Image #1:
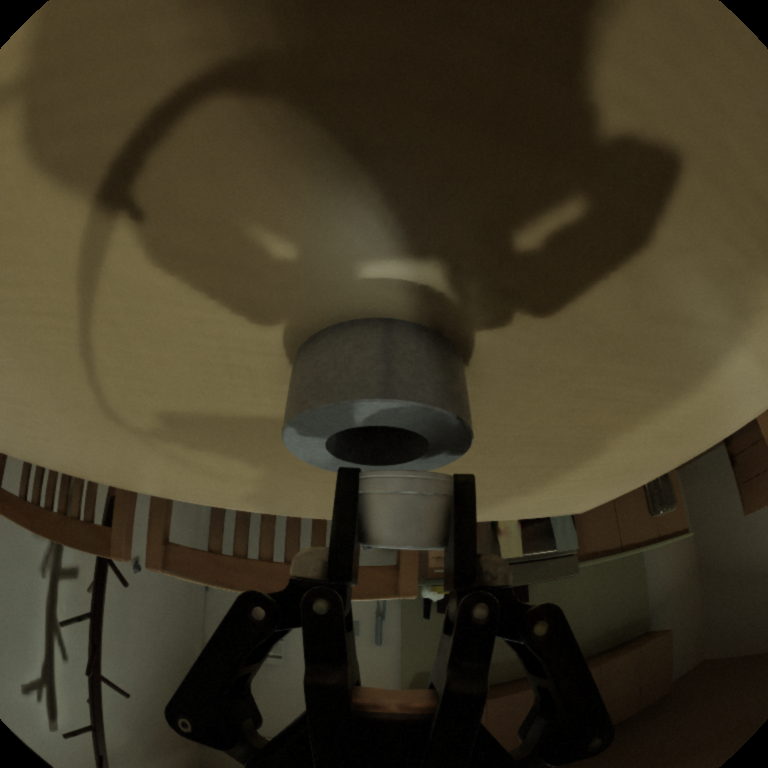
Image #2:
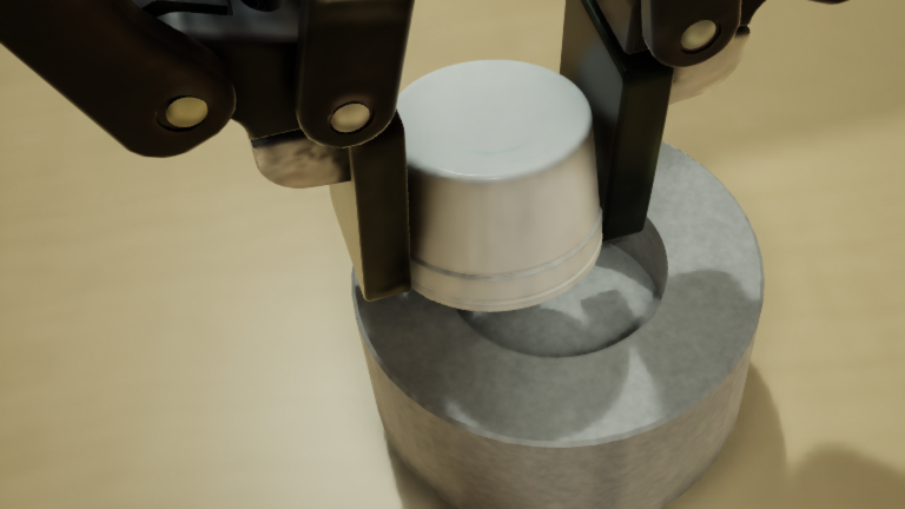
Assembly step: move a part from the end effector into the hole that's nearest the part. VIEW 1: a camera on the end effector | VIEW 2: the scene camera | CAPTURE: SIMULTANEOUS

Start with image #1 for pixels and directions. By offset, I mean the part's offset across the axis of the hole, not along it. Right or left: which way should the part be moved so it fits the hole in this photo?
left
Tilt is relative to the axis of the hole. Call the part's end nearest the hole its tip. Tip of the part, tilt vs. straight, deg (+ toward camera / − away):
10°
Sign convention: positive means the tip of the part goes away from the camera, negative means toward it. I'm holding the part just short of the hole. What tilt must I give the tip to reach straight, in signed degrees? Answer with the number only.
10
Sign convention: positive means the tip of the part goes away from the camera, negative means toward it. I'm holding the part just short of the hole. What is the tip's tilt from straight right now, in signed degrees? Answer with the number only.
-10
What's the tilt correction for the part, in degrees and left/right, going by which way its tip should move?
4° left
